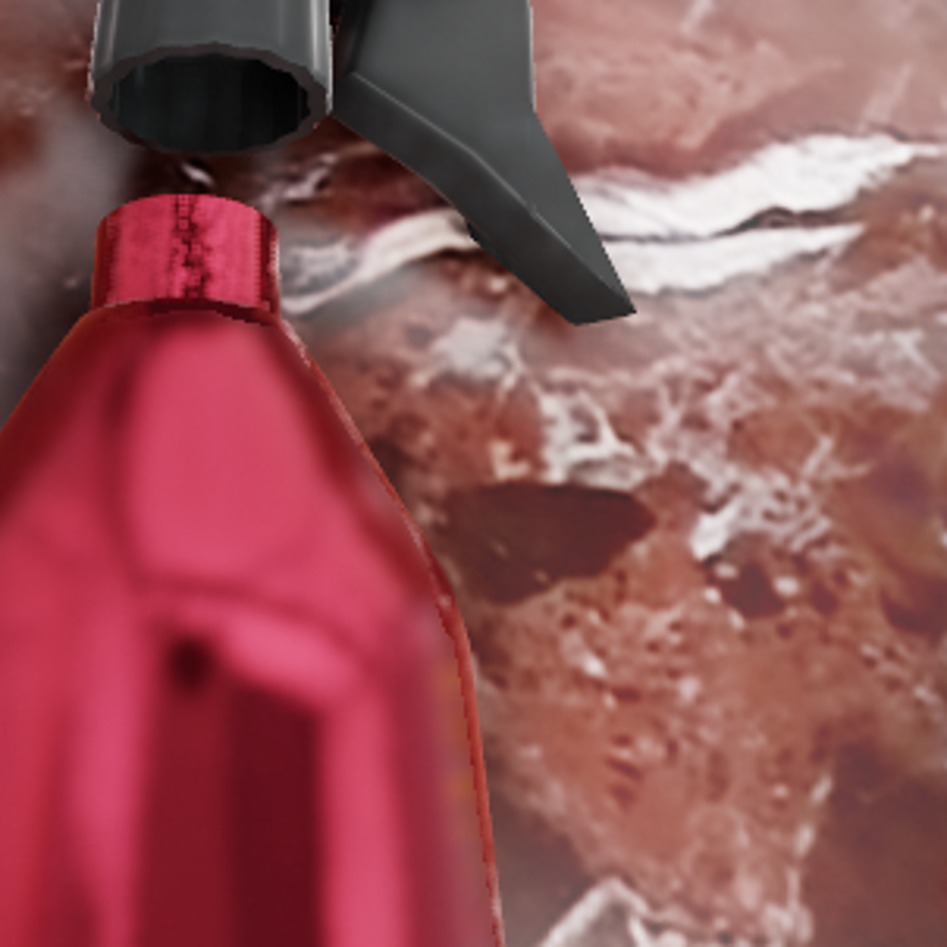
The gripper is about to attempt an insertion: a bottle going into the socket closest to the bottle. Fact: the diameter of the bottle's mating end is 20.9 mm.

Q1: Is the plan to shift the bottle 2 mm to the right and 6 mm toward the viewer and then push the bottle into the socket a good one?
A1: Not yet. Swing the bottle's rear end 9.0° away from the viewer, pivoting on its leading end. Then make that move, and slide it straight in.
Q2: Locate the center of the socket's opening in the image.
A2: (208, 108)
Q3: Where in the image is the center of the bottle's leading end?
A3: (186, 240)
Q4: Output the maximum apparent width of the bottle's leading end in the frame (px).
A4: 182
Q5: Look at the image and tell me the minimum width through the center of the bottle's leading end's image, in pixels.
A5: 83
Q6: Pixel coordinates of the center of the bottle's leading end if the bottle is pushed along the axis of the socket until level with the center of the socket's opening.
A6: (191, 130)
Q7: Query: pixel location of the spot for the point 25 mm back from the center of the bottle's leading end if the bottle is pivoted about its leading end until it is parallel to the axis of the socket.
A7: (177, 462)
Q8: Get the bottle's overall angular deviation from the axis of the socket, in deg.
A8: 9.1
